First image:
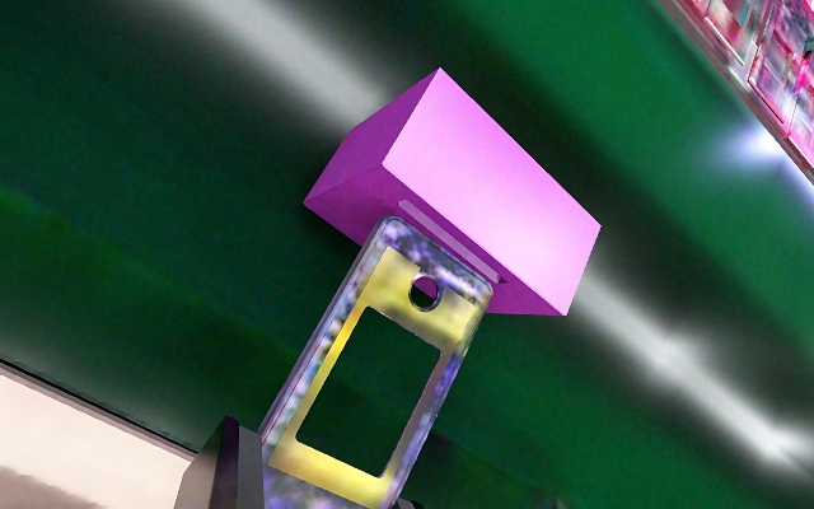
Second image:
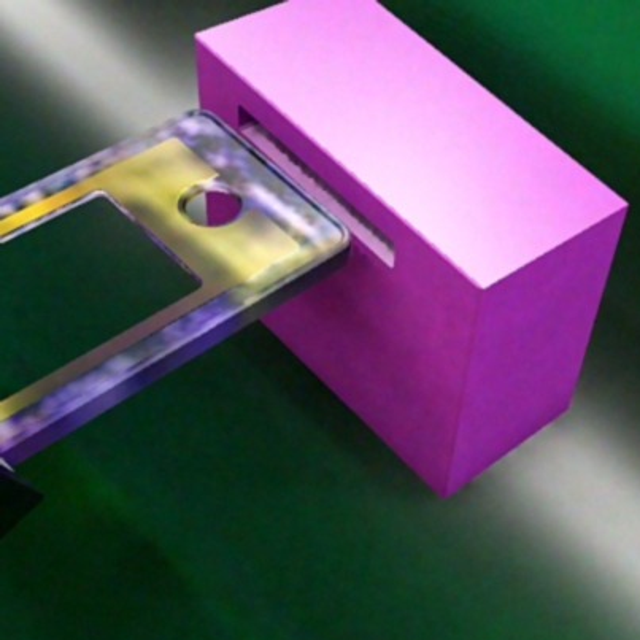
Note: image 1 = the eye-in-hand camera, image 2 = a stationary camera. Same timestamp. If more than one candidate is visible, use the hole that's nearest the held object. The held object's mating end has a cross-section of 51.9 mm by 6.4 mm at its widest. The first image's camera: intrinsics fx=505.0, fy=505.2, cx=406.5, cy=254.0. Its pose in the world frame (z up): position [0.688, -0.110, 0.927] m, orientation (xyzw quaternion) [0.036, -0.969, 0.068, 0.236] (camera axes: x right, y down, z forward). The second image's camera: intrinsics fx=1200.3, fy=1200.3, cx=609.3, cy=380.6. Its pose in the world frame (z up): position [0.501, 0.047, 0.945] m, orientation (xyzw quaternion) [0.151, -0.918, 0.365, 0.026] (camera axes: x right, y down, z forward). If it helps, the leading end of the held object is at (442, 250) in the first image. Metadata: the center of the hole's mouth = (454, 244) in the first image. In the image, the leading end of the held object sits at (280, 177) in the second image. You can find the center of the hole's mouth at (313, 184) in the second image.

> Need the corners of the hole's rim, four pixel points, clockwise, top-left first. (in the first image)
(395, 202), (406, 199), (509, 283), (496, 283)

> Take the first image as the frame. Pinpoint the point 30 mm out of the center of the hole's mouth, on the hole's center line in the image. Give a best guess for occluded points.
(418, 315)

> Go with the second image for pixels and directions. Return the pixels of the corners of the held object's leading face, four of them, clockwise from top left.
(206, 104), (357, 232), (357, 253), (209, 126)

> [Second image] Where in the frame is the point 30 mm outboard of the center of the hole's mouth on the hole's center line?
(192, 240)

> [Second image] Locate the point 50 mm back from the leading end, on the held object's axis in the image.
(69, 291)

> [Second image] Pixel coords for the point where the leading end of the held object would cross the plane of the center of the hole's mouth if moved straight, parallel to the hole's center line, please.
(302, 167)

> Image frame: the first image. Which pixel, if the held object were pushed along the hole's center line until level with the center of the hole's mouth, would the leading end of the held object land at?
(449, 237)

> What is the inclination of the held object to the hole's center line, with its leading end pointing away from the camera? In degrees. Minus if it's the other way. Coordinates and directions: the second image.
-1

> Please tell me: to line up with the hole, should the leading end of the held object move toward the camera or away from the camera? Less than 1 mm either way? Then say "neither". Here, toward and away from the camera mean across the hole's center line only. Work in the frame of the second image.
Toward

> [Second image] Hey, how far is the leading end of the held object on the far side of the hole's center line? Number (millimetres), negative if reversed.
1.4

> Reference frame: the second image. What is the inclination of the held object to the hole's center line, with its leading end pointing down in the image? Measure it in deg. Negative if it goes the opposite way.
-3

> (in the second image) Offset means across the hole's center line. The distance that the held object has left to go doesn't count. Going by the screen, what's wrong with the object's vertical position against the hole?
It's high
